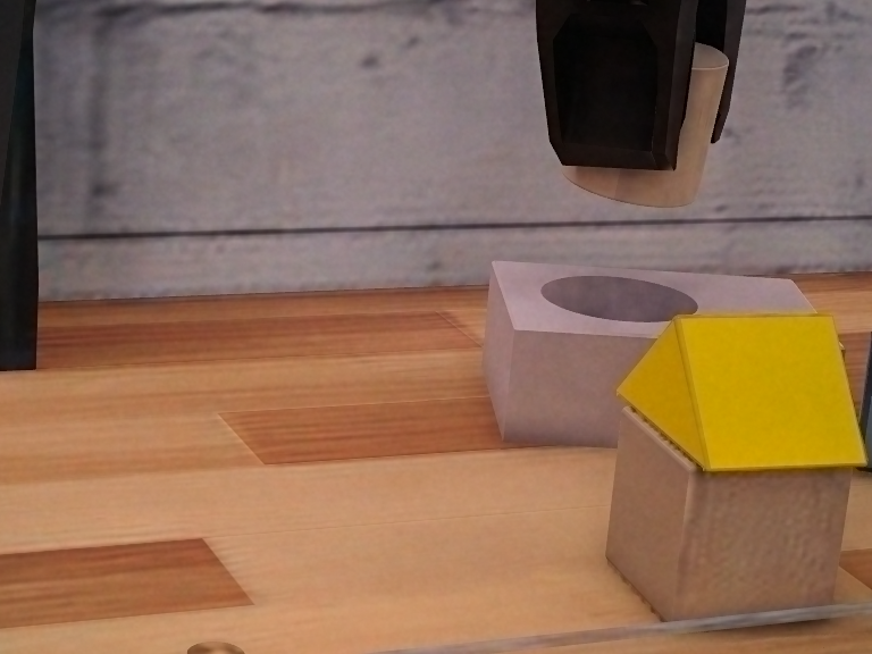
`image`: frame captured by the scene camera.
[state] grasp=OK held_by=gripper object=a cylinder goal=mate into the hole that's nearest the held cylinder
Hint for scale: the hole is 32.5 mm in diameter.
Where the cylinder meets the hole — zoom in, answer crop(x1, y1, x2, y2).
crop(450, 80, 770, 400)
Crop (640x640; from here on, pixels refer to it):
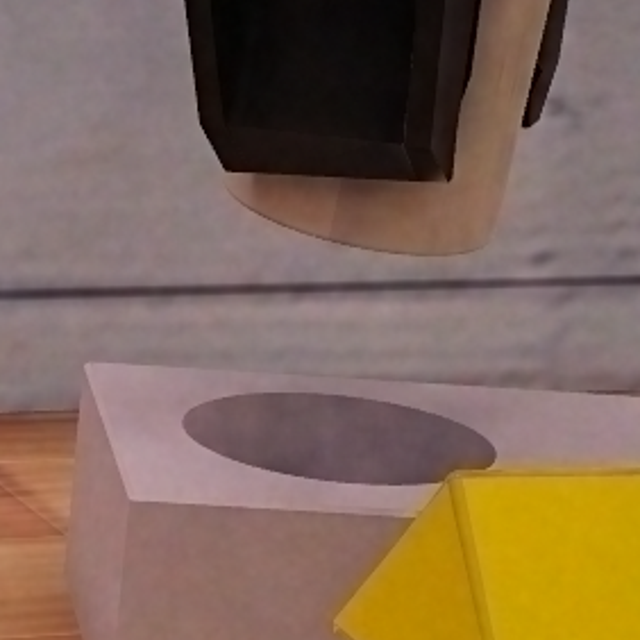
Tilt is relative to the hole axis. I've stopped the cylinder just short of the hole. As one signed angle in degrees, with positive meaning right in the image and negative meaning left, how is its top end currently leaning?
6°
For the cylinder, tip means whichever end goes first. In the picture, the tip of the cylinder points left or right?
left
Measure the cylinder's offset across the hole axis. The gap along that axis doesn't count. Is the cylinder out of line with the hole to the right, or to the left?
left
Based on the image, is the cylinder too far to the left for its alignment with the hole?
Yes
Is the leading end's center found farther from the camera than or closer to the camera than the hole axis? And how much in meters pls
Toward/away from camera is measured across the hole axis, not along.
farther, 0.0008 m
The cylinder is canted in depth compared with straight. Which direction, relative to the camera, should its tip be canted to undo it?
Toward the camera
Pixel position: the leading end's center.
(357, 208)
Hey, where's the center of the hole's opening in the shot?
(339, 437)
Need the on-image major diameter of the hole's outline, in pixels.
316 px
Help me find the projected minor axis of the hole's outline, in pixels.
86 px
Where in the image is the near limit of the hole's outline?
(334, 481)
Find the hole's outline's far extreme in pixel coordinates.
(343, 395)
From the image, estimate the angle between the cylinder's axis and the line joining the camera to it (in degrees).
74°
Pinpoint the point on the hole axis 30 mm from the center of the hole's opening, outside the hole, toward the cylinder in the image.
(371, 154)
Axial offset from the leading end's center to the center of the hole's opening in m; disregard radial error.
0.0241 m
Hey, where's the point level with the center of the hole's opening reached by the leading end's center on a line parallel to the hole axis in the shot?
(332, 434)
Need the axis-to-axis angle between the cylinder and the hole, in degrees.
7°
